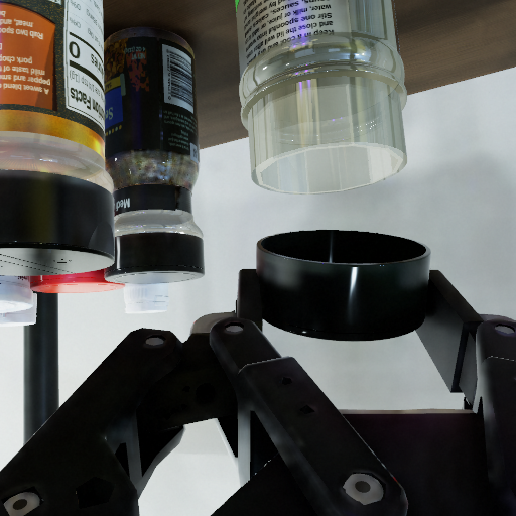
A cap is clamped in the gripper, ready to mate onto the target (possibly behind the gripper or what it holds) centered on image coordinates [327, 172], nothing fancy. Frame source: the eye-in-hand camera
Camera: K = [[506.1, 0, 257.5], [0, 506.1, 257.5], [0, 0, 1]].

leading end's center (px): (341, 244)
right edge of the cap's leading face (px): (430, 247)
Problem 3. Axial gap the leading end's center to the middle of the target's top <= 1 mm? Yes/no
no
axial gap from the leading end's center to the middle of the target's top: 25 mm
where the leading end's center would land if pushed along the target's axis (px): (334, 169)
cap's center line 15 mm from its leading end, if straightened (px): (345, 291)
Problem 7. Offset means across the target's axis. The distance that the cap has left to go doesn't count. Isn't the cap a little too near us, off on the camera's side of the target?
Yes
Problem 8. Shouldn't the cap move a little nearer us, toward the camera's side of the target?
No
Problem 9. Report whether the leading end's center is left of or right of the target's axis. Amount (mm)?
right, 2 mm
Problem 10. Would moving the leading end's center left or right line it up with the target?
left
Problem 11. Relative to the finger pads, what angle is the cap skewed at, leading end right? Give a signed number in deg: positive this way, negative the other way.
0
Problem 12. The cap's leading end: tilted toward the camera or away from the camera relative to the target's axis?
toward
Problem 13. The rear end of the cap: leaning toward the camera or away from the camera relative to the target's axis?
away
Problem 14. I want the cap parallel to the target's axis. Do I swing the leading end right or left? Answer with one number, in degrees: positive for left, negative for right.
8
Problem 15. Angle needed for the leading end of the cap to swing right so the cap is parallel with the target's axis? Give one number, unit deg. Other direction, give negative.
-8
